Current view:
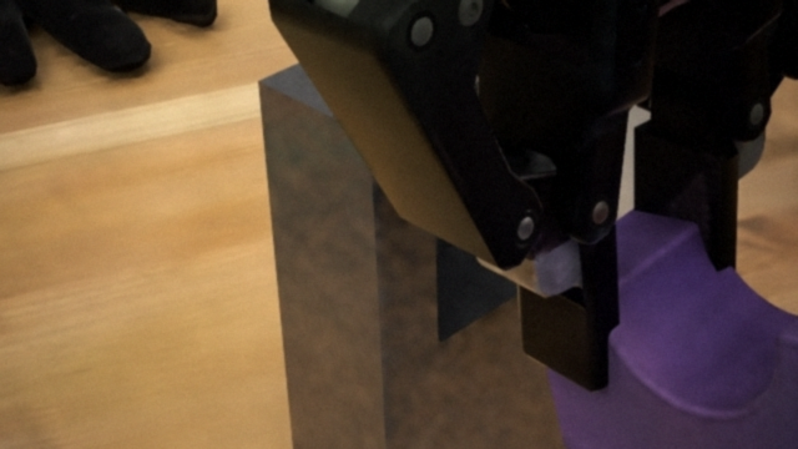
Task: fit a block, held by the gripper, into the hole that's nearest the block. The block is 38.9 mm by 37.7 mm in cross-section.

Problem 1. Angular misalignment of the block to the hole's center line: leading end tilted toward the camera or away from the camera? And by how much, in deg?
Away, 9 deg
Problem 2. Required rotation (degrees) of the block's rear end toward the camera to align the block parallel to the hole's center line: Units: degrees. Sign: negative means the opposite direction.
-9
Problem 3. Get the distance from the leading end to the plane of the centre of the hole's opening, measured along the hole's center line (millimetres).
33.7 mm
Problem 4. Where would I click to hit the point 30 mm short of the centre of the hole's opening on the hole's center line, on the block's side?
(605, 285)
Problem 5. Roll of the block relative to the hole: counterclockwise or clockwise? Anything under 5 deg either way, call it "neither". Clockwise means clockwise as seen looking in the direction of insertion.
neither
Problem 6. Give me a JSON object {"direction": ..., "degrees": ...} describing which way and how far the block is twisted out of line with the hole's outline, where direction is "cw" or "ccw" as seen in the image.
{"direction": "ccw", "degrees": 2}
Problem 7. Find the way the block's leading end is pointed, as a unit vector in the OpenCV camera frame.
[-0.68, -0.13, 0.72]
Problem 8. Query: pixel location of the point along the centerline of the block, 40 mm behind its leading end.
(766, 362)
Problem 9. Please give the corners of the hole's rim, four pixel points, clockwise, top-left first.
(434, 186), (560, 118), (556, 270), (438, 344)
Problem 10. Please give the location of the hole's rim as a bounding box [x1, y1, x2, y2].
[434, 118, 560, 344]
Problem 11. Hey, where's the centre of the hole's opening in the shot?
(499, 231)
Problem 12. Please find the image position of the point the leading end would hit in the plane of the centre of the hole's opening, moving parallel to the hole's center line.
(482, 261)
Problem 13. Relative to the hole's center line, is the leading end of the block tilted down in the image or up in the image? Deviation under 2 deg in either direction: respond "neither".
Down
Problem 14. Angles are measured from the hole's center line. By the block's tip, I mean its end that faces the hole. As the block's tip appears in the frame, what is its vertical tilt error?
Tip tilted down
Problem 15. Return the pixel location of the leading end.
(601, 324)
